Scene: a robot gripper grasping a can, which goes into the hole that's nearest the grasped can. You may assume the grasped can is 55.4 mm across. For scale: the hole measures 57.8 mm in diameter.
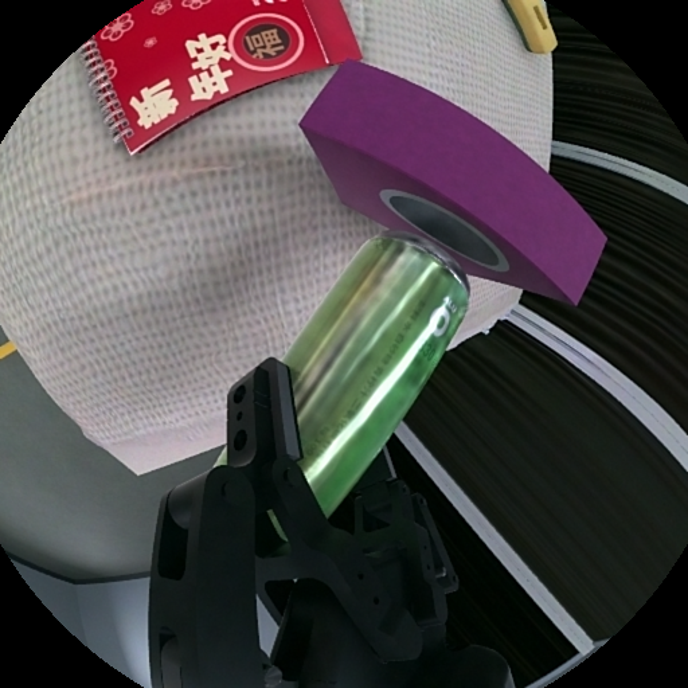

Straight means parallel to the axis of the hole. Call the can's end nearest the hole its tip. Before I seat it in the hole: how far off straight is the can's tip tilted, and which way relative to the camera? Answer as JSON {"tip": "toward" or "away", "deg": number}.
{"tip": "away", "deg": 24}
